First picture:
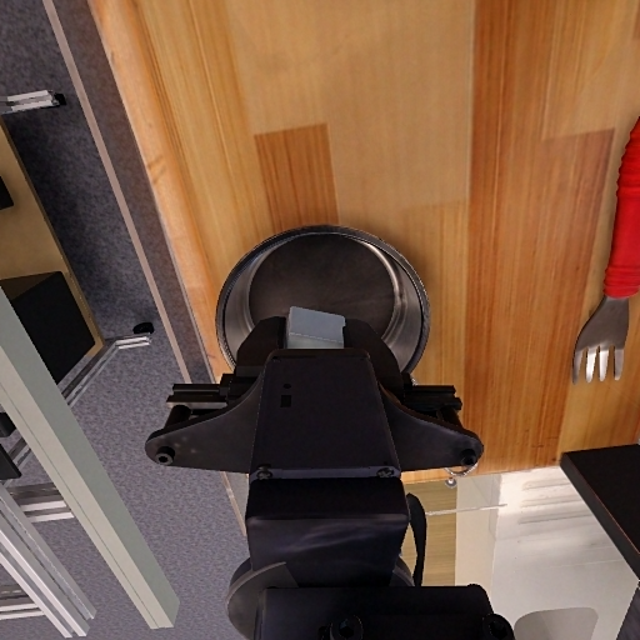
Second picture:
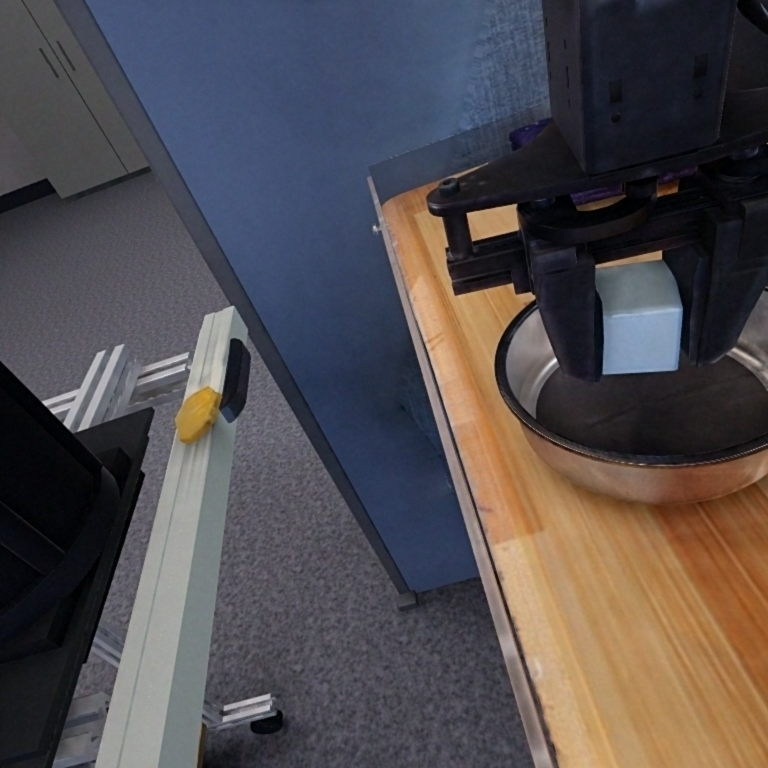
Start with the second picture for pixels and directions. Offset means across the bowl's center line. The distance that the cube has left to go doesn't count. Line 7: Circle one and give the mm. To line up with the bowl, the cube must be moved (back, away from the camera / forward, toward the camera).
Back, away from the camera, 2 mm
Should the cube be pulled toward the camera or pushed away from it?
pushed
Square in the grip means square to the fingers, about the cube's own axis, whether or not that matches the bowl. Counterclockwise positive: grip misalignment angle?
-11°
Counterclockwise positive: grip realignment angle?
+11°
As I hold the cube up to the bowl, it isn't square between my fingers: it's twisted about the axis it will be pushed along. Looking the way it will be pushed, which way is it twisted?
Clockwise
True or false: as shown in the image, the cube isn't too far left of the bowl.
False
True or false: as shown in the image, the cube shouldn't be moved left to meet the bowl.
True
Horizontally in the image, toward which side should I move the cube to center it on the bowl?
The right.
